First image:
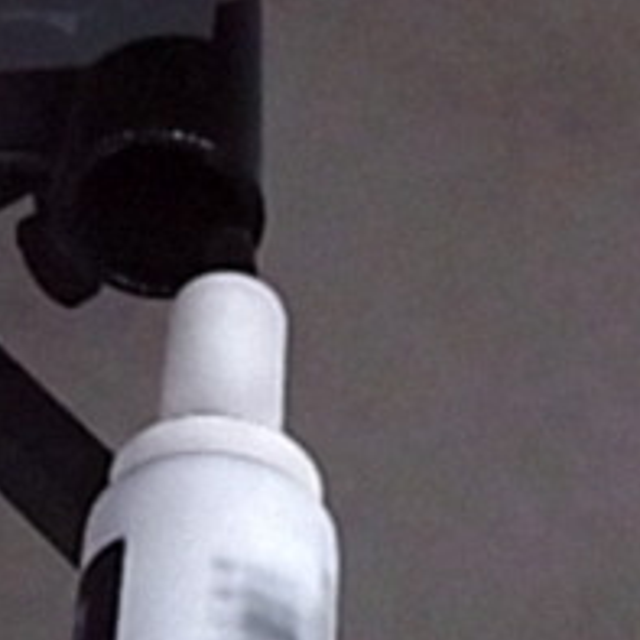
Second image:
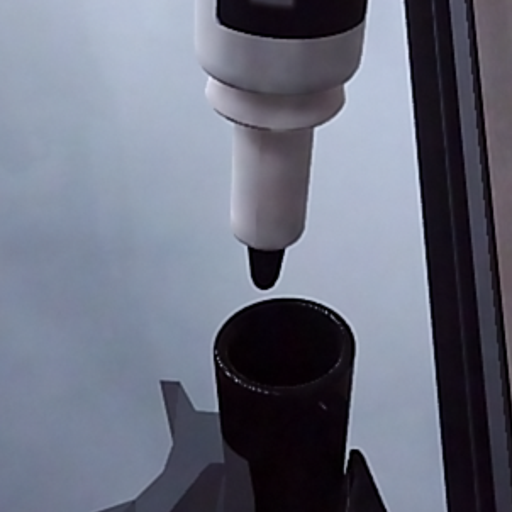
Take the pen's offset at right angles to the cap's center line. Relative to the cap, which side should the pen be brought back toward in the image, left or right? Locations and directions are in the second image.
Right

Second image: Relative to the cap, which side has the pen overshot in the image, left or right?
Left

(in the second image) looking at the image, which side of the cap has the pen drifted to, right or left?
left

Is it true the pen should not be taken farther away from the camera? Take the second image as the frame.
Yes

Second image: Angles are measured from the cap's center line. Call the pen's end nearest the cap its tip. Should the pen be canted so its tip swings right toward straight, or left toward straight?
Right

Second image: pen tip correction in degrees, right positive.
3.0
